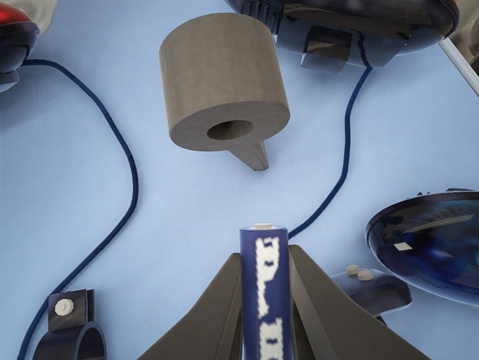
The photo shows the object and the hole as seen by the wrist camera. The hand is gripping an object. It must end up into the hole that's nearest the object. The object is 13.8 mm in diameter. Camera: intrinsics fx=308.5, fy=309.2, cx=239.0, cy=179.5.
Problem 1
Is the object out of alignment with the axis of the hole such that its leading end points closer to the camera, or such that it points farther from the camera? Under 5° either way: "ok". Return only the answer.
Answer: Closer
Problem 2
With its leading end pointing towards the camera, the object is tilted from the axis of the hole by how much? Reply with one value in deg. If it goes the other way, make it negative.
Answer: 10
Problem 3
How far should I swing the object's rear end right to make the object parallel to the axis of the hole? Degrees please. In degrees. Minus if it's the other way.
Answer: 8
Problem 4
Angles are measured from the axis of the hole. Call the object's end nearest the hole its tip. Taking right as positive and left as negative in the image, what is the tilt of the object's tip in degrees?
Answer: 8°
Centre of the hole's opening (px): (230, 130)
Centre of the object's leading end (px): (262, 224)
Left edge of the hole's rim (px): (206, 135)
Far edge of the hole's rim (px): (232, 139)
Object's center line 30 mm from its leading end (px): (267, 331)
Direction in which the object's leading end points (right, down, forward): [-0.04, -1.00, 0.05]
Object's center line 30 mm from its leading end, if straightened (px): (284, 336)
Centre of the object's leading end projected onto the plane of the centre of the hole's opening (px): (244, 126)
